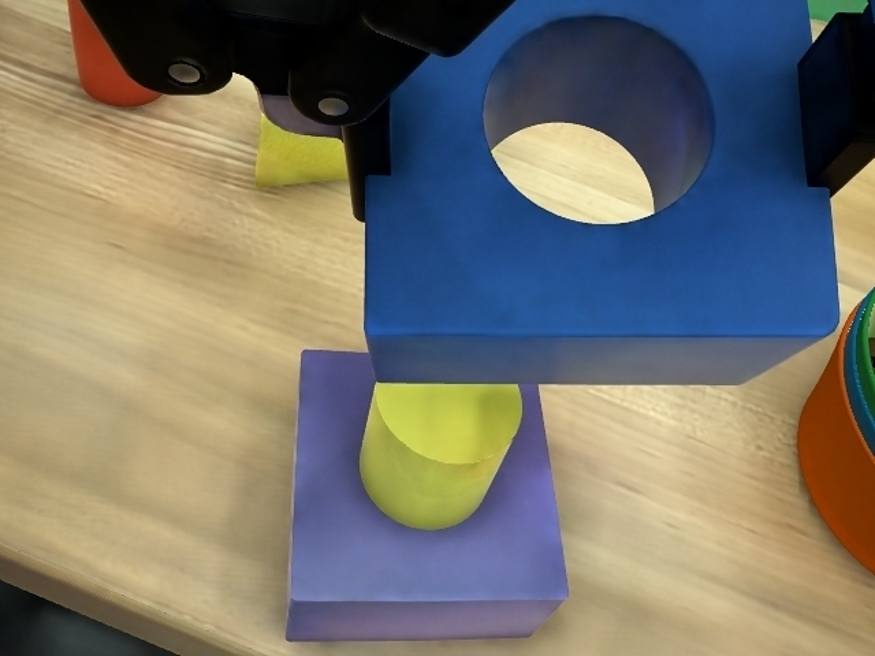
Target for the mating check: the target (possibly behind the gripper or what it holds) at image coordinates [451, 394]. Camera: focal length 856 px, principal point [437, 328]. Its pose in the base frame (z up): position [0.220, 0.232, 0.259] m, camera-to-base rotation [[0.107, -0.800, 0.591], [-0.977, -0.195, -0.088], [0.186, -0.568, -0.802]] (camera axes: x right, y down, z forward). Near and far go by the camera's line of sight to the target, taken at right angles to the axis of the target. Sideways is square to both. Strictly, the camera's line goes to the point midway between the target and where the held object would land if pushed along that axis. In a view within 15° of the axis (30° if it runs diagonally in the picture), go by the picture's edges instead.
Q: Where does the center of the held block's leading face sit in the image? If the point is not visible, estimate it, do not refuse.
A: [559, 205]
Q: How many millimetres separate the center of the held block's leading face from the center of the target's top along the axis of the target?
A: 60 mm
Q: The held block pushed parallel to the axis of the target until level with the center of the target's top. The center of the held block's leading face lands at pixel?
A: [491, 360]
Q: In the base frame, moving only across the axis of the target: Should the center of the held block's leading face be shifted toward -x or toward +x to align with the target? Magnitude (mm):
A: 13 mm -x
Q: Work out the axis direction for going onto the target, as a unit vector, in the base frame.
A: [0.00, 0.00, -1.00]
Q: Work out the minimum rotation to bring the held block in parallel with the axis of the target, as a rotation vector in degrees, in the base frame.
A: [6, 22, 0]
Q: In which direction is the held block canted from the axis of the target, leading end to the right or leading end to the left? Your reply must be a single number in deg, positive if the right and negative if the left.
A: 0.9
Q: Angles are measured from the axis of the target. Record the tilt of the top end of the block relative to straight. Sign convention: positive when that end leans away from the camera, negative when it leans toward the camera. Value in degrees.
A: -22.5°
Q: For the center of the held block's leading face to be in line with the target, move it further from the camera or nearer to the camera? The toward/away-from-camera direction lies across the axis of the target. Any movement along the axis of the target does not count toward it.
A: Nearer
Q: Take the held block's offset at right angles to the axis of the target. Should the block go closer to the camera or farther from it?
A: Closer
